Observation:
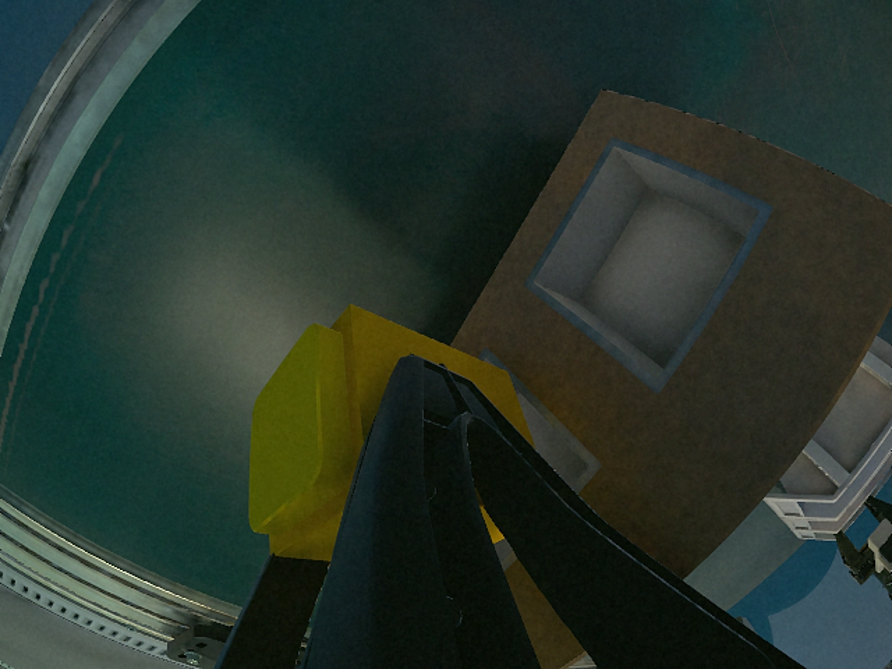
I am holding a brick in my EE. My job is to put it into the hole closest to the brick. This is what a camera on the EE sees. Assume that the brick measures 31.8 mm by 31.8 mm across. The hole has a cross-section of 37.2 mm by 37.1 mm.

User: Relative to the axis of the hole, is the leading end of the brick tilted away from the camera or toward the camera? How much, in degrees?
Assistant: 1 degree toward
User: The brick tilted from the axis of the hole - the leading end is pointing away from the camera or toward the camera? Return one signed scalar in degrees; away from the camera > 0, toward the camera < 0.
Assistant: -1
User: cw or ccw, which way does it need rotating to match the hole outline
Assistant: ccw
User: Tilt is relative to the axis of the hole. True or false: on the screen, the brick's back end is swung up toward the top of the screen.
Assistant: True
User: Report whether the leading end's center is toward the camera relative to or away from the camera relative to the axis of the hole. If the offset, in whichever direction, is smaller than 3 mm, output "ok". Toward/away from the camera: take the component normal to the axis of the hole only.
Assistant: toward
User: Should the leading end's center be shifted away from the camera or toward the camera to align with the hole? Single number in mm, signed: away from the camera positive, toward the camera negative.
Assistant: +5
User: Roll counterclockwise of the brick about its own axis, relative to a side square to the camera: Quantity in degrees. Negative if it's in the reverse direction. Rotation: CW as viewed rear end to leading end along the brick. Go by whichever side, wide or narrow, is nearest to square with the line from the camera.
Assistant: +33
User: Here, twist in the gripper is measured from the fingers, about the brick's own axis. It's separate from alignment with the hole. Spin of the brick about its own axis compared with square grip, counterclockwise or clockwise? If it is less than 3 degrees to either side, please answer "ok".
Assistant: clockwise
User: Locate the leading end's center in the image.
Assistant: (475, 472)
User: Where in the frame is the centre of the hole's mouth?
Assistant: (488, 466)
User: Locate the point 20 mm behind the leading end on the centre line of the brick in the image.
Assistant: (397, 458)
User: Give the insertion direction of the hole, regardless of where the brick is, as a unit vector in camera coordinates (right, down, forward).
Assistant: [0.72, 0.17, 0.67]
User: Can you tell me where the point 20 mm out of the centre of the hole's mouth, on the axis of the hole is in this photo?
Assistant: (424, 471)
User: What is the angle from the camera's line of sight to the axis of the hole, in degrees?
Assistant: 40
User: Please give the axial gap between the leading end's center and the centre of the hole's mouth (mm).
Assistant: 10
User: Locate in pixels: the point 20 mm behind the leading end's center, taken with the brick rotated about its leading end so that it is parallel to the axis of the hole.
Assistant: (399, 478)
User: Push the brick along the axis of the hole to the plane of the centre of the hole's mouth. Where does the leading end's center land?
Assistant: (506, 469)
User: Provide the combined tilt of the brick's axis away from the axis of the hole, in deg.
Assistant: 10
